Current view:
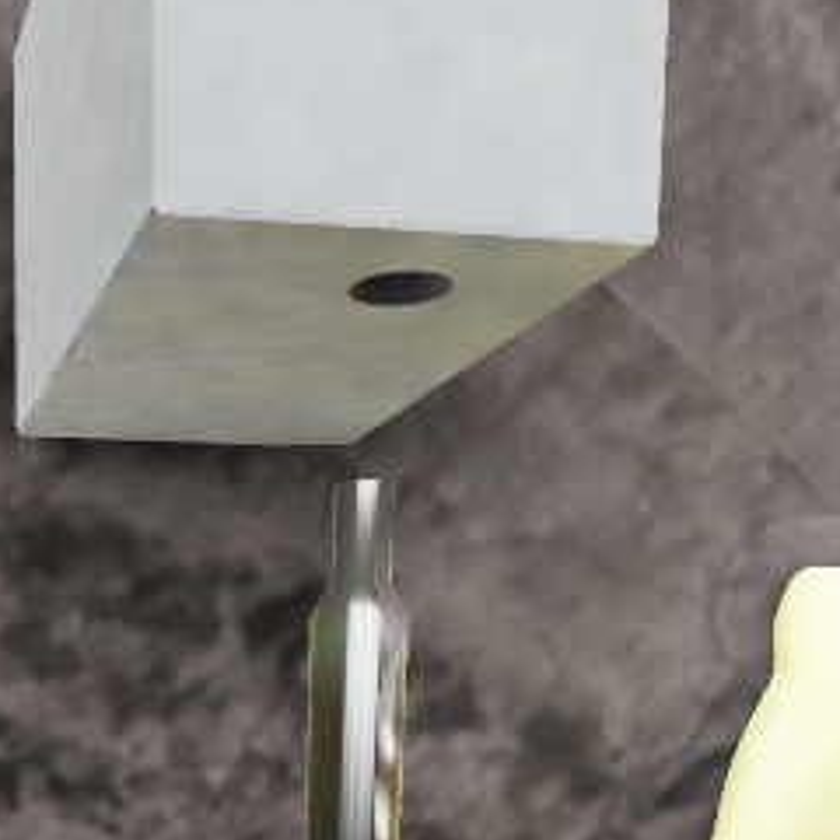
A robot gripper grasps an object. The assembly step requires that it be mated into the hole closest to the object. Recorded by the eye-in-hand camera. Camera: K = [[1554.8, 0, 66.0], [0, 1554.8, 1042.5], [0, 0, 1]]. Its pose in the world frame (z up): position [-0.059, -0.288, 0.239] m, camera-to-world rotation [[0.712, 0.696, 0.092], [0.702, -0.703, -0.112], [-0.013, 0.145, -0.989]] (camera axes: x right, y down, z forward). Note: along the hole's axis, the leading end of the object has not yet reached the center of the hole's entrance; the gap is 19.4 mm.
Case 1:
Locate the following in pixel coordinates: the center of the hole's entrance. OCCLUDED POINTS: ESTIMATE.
[400, 289]
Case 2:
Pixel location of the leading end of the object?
[364, 483]
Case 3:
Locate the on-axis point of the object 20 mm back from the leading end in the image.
[356, 683]
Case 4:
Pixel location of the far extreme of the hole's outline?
[399, 305]
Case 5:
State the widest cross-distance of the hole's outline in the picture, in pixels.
107
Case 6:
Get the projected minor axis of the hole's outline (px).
34
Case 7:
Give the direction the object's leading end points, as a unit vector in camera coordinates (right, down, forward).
[0.00, -0.98, -0.22]
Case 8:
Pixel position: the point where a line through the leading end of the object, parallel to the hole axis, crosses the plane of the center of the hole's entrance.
[368, 283]
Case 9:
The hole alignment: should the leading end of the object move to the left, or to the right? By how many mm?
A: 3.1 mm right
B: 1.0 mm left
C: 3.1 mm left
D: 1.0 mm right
A
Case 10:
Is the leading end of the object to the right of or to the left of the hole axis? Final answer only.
left
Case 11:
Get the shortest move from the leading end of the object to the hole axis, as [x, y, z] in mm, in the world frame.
[2.5, 2.5, -1.9]
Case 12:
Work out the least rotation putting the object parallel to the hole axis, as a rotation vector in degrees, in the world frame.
[-3, -3, 0]
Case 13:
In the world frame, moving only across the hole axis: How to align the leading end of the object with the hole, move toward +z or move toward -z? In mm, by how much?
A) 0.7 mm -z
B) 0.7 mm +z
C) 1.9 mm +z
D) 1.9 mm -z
D
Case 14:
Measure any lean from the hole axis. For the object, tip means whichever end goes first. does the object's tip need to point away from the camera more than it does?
yes
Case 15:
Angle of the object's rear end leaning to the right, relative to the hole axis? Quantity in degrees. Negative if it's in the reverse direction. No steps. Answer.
-1
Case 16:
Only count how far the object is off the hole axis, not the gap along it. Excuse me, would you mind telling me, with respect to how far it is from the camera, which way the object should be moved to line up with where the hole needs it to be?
Farther from the camera
